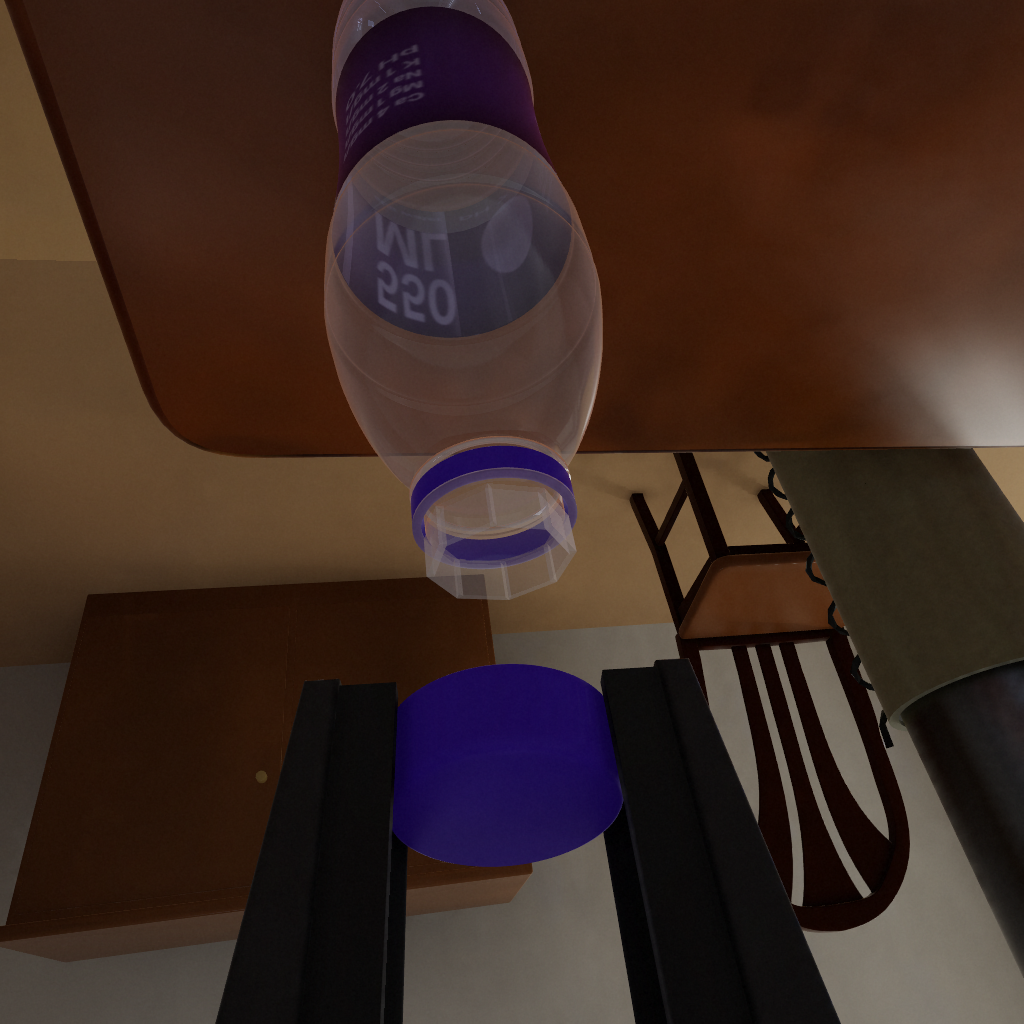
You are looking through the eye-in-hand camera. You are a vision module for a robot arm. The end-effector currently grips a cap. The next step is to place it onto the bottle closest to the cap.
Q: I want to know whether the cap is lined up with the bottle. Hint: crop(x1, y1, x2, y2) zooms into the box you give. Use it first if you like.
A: crop(210, 420, 740, 950)
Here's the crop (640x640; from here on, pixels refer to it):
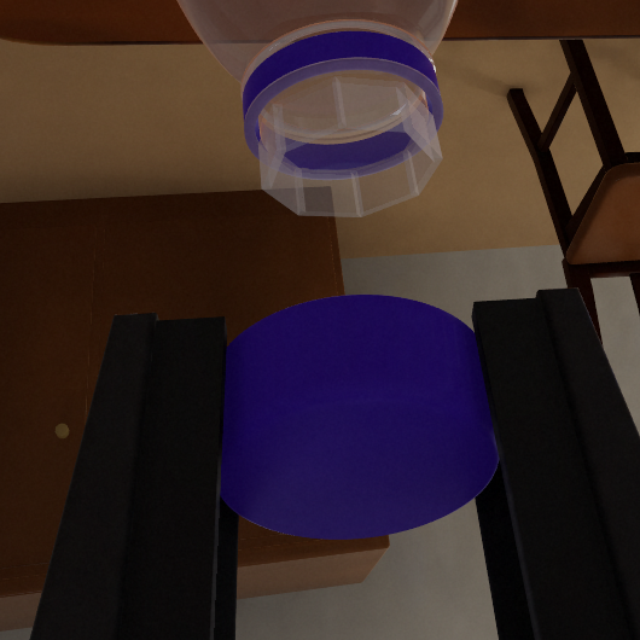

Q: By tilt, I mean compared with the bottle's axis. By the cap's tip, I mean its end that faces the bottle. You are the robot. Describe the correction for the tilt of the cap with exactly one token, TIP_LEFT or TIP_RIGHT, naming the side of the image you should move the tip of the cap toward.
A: TIP_LEFT

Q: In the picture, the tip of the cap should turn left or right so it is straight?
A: left

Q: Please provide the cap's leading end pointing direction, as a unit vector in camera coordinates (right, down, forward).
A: [-0.08, -0.63, 0.77]

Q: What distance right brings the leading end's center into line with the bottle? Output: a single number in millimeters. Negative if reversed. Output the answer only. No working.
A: 3.8

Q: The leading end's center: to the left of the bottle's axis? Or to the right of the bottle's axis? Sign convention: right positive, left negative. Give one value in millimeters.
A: -3.8

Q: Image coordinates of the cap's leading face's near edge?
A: [339, 293]

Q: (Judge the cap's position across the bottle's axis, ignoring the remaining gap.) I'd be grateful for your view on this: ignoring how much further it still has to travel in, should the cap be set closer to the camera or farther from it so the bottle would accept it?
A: farther

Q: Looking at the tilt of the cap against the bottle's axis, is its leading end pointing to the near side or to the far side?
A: Far side

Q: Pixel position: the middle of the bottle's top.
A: [352, 174]

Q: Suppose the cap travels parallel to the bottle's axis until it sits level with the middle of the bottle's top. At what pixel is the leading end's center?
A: [322, 147]

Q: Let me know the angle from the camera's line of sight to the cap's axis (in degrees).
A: 57

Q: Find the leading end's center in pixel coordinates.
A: [351, 381]
